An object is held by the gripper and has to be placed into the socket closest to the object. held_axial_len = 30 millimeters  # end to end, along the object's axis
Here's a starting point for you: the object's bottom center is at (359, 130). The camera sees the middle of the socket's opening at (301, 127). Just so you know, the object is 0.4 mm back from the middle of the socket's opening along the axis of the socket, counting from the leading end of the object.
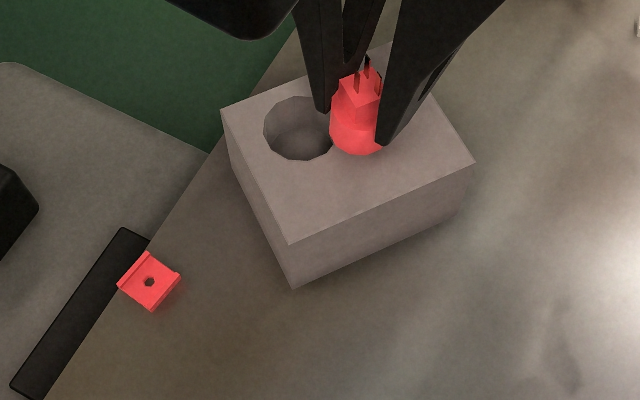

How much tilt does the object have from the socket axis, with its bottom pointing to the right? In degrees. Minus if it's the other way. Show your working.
Bottom at (359, 130)
20 mm back along its center line: (364, 90)
If it were straight, that would be at (362, 90)
The difference has a component of 1.1 px to the right
At about 3.83 px/mm, that's 1.1 / 3.83 = 0.3 mm
Its top leans asin(0.3 / 20) = 1° that way, so its bottom points to the left
Final answer: -1
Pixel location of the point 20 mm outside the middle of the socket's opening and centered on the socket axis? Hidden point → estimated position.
(299, 87)
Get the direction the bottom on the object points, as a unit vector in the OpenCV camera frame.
[-0.02, 0.45, 0.90]
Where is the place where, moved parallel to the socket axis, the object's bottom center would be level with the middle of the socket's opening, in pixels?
(359, 131)
